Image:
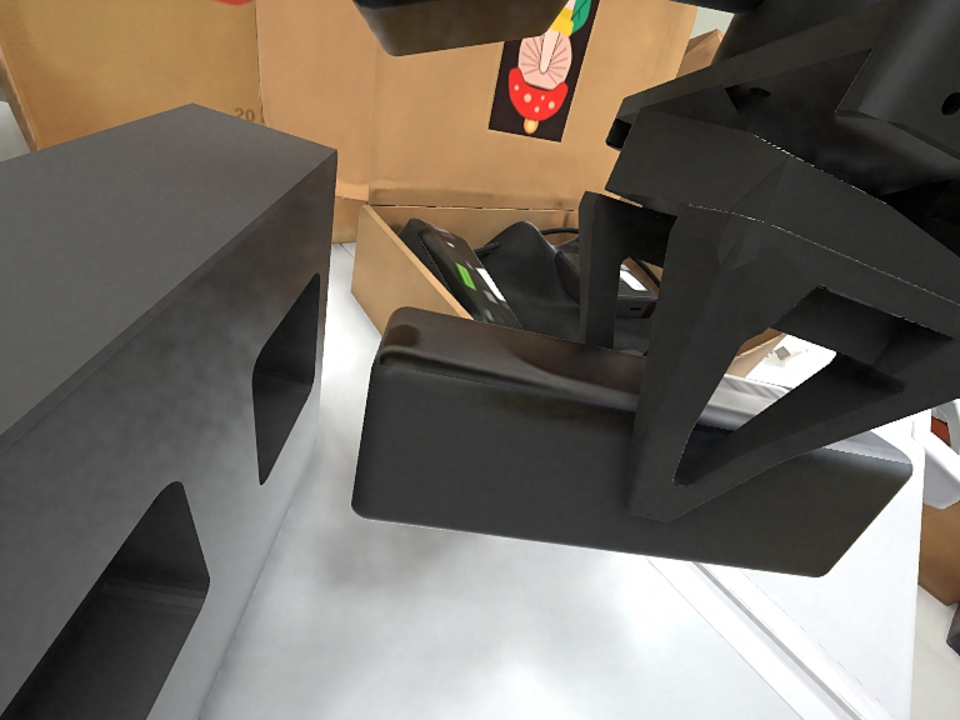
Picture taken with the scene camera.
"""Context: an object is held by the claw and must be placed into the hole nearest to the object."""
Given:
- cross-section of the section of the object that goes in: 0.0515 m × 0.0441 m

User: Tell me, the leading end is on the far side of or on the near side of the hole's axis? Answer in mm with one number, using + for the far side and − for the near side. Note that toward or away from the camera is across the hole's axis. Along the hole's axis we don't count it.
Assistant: -15.0

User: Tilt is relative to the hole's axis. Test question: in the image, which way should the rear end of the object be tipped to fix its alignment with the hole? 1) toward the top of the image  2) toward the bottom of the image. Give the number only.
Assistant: 2

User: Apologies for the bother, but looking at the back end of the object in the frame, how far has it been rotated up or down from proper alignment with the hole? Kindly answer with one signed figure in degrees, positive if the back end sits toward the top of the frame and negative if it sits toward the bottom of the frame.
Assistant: +4°

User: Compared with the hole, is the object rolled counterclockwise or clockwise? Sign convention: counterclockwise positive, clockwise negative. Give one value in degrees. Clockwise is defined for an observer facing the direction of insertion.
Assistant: -15

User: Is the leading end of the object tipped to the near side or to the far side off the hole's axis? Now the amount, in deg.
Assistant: 0°

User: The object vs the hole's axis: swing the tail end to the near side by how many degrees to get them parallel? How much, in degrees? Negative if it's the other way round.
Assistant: 0

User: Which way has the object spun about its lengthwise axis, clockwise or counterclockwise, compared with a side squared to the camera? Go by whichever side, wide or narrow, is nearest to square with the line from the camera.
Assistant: Counterclockwise

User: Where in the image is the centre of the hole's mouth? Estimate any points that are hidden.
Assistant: (290, 378)

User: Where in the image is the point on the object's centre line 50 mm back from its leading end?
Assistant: (534, 430)

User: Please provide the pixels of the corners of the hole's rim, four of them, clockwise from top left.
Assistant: (321, 264), (314, 385), (260, 493), (250, 364)

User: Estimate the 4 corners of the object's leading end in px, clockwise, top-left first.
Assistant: (391, 304), (371, 430), (347, 519), (370, 362)

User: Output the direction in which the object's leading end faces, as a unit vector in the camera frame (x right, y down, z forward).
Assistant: [-0.97, -0.18, -0.17]

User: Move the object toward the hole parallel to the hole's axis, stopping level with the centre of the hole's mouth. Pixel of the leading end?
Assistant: (274, 381)

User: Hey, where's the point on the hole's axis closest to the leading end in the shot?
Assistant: (376, 398)

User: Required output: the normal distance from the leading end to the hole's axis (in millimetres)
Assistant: 15.2 mm
